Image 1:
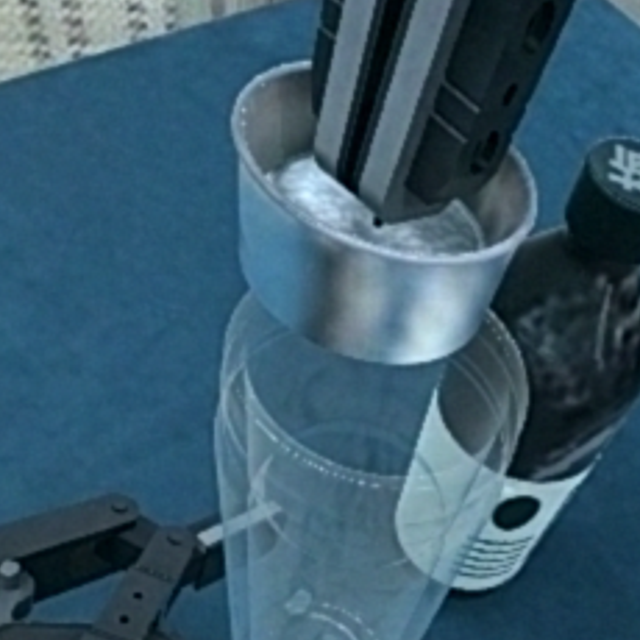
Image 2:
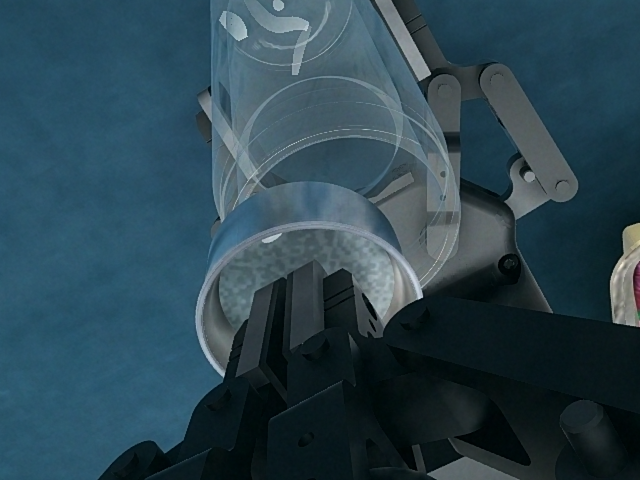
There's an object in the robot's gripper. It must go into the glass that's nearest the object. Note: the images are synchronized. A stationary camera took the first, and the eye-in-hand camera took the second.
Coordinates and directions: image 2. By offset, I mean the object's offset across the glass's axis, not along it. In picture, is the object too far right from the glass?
No
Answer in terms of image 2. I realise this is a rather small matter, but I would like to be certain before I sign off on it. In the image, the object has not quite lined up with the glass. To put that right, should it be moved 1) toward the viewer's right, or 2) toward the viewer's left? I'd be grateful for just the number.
1
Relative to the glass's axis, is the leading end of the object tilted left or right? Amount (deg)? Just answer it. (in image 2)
1° right
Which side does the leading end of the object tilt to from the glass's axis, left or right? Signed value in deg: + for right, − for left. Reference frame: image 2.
1
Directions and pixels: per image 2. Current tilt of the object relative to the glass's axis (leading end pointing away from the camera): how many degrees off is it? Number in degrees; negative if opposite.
4
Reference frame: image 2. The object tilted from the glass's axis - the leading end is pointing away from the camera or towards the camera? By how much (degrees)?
4° away
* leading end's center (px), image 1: (367, 271)
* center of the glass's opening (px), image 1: (383, 361)
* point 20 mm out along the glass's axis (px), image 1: (401, 276)
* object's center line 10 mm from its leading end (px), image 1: (378, 221)
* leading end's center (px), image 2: (304, 266)
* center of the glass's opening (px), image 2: (345, 231)
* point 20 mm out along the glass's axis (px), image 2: (357, 279)
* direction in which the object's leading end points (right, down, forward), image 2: [-0.08, -0.52, 0.85]
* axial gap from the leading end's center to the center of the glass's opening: 11 mm
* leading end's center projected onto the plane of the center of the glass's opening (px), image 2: (300, 240)
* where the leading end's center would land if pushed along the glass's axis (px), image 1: (359, 318)
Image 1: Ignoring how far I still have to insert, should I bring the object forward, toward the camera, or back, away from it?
I should bring it forward.
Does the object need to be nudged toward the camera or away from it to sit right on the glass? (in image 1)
Toward it
